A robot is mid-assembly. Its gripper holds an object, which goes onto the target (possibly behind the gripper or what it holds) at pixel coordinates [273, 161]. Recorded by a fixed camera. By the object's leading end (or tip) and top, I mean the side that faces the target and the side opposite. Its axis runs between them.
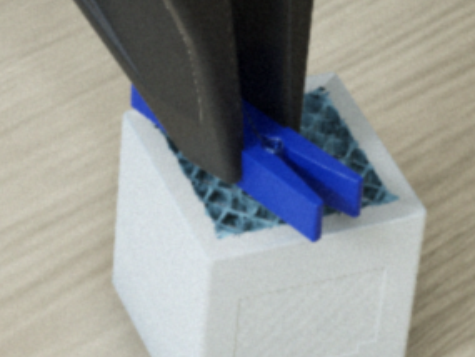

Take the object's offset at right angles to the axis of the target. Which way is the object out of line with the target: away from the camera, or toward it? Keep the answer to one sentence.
It is out of line toward the camera.

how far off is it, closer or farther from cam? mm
closer, 6.3 mm

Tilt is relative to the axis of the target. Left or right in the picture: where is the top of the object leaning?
Left

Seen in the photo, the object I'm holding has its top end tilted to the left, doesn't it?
Yes

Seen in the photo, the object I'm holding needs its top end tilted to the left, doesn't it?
No

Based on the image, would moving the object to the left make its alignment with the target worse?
Yes
